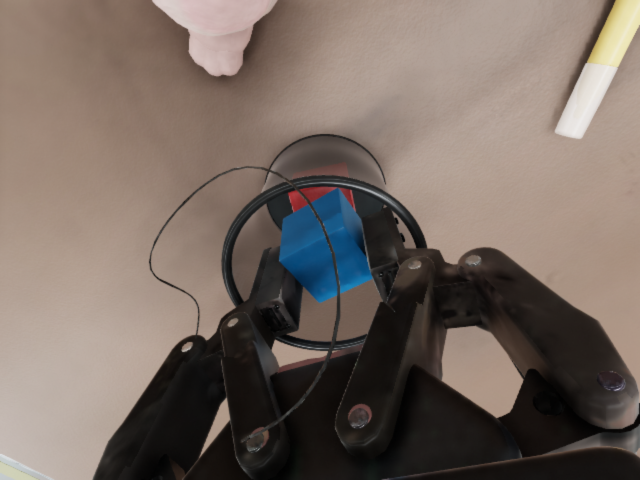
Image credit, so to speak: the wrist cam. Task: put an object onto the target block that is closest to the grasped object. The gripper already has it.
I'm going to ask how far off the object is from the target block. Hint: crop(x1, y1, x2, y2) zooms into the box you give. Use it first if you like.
crop(230, 130, 390, 290)
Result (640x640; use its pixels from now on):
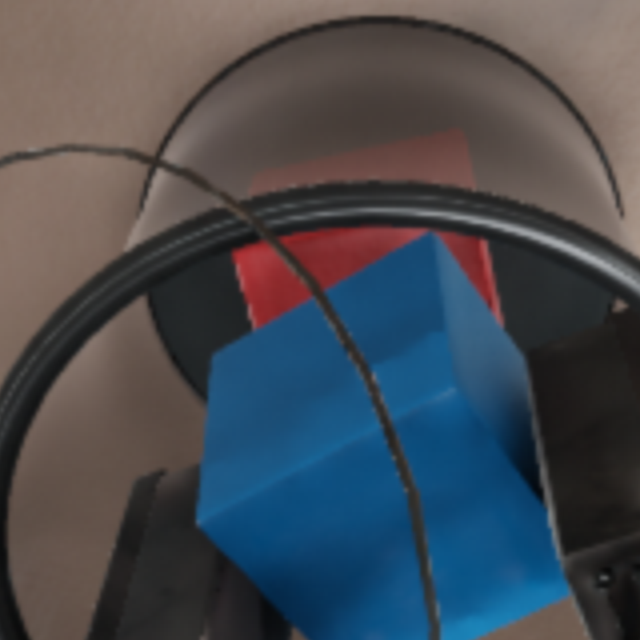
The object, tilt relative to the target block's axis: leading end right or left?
left
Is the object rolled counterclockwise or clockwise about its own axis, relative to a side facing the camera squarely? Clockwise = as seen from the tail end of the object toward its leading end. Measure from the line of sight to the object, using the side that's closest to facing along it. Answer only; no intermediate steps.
counterclockwise
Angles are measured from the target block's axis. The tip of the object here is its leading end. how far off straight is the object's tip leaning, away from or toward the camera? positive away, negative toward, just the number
-8°
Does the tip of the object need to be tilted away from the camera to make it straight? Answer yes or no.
yes
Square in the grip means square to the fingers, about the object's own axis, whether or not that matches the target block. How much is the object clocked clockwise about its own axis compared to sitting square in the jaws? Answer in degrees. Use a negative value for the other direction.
-11
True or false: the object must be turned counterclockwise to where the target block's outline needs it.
False
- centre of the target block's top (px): (378,337)
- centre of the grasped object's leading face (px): (388,382)
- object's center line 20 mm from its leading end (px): (396,475)
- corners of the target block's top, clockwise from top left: (229,251), (474,199), (518,418), (290,461)
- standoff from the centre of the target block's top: 15 mm
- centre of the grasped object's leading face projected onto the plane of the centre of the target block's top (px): (388,334)
